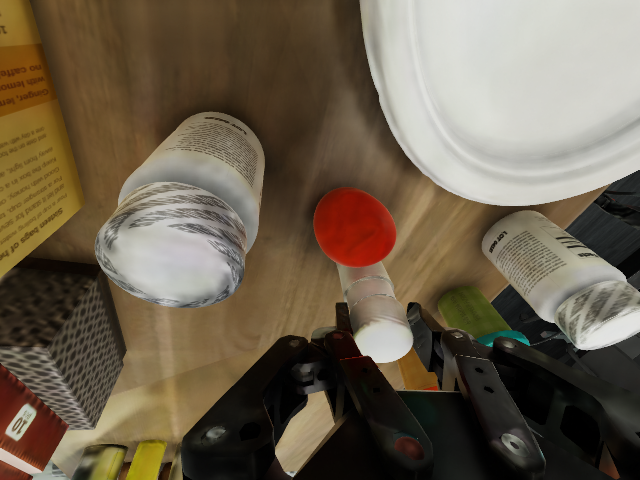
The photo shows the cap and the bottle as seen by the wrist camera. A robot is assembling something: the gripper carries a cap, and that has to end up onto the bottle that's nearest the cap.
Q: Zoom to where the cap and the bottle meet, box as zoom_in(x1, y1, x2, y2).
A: zoom_in(320, 270, 420, 370)
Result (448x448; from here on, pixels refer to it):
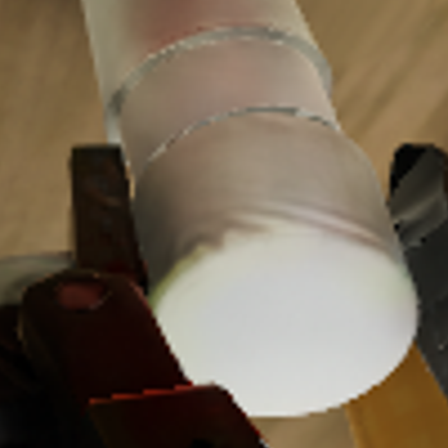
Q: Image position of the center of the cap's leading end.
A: (253, 208)
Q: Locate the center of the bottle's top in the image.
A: (242, 179)
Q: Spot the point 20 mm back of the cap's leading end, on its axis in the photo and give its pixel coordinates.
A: (283, 334)
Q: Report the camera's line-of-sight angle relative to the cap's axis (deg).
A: 46°
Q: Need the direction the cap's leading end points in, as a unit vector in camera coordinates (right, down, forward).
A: [0.01, -0.49, 0.87]
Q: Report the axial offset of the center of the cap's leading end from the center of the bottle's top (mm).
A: 5.9 mm
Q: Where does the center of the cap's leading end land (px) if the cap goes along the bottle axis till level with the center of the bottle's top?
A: (241, 171)
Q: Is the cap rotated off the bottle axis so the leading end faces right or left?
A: right
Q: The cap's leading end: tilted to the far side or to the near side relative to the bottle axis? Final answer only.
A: far side
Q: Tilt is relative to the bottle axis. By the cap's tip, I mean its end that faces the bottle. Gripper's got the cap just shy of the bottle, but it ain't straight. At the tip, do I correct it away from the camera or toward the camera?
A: Toward
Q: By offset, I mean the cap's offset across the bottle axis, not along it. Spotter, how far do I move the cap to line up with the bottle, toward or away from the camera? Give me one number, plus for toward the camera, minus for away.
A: -1.6 mm
